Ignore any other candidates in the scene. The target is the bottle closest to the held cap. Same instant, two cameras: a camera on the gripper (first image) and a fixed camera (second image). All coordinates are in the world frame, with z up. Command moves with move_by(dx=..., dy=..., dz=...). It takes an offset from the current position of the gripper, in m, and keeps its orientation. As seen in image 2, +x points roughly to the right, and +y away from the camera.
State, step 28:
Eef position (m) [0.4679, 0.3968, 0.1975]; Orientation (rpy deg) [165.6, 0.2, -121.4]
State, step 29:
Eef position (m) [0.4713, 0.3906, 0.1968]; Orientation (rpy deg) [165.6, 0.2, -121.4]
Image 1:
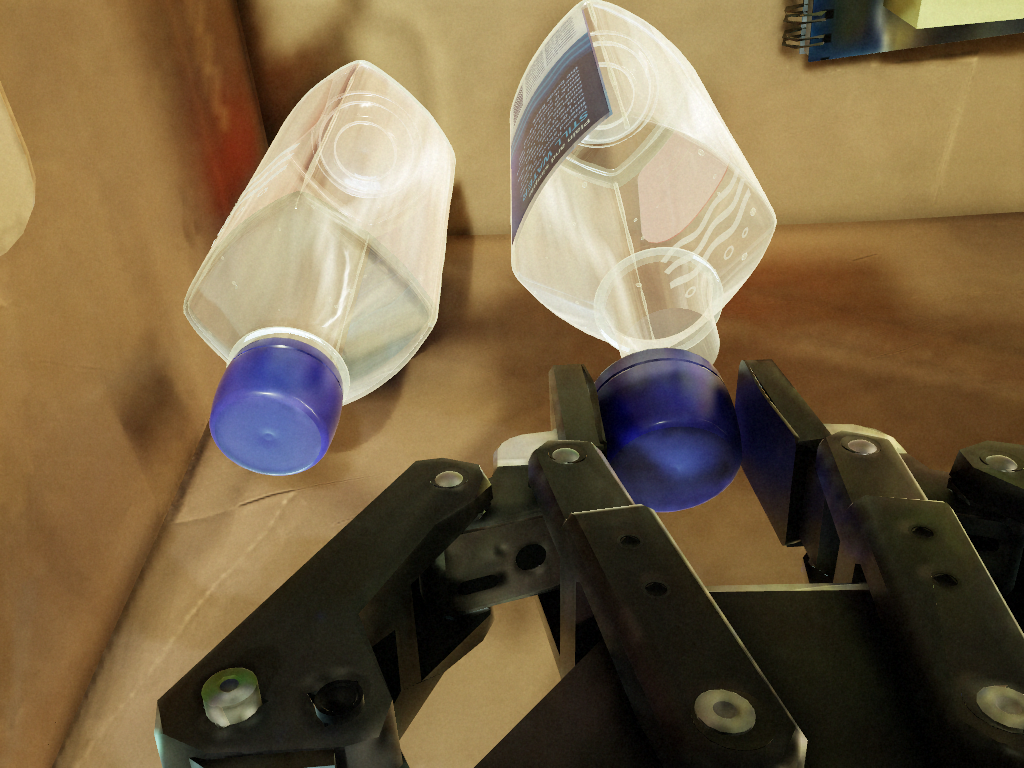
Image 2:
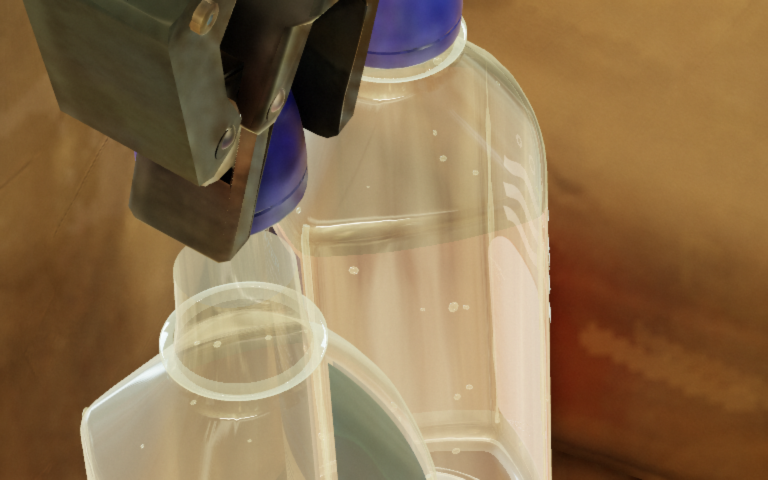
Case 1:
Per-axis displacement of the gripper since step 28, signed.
[0.0034, -0.0062, -0.0007]
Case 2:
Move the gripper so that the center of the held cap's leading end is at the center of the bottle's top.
move_by(dx=0.0001, dy=-0.0062, dz=-0.0131)
